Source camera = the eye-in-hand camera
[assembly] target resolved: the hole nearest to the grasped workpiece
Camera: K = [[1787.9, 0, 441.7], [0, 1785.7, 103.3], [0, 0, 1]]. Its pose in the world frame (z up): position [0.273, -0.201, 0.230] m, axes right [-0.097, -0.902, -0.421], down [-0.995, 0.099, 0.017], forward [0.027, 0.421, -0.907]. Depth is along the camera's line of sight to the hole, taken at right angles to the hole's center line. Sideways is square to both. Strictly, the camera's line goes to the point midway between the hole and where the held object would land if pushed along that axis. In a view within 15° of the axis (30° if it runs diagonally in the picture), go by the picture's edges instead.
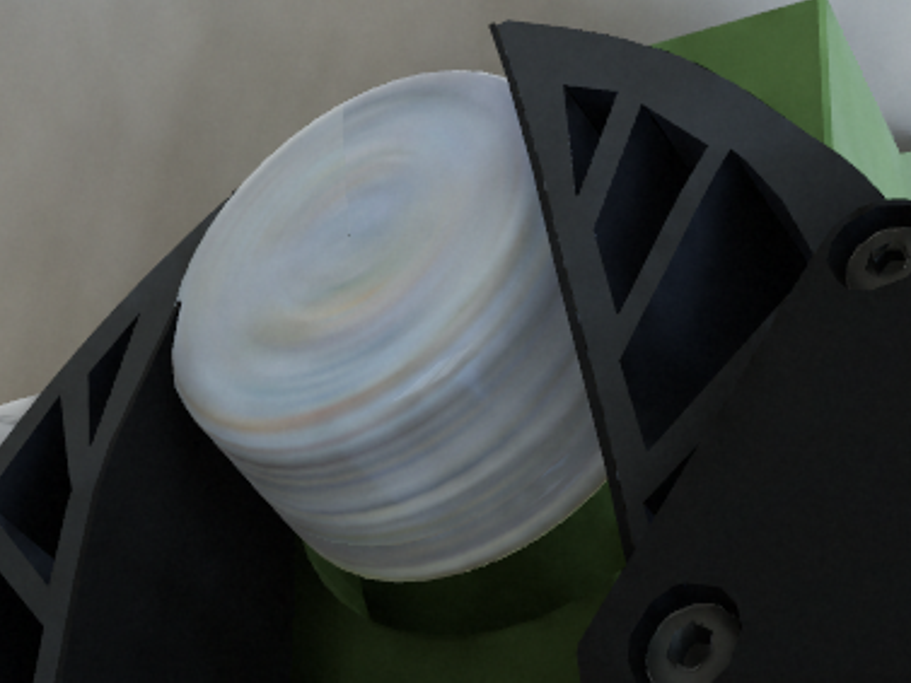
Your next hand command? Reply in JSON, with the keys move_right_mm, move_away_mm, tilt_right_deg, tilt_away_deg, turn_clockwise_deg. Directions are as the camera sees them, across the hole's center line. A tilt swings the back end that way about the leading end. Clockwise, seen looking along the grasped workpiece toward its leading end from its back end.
{"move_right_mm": -0.2, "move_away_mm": 2.4, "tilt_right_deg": 4, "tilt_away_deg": -3, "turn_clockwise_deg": 0}
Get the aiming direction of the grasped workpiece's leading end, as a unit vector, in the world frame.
[-0.68, -0.18, -0.71]
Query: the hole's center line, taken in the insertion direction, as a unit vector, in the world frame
[-0.70, -0.10, -0.71]
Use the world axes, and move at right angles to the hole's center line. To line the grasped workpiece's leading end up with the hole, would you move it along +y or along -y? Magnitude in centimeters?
+y, 0.18 cm
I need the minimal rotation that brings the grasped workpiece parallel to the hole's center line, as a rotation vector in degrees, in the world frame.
[3, 0, -3]
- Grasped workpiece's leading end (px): (477, 378)
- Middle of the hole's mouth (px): (504, 416)
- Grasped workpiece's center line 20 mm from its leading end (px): (353, 240)
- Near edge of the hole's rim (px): (621, 569)
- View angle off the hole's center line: 45°
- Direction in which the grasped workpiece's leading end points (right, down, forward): [0.52, 0.65, 0.55]
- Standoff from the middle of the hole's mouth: 0.82 cm
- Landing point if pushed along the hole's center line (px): (517, 430)
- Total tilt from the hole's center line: 5°
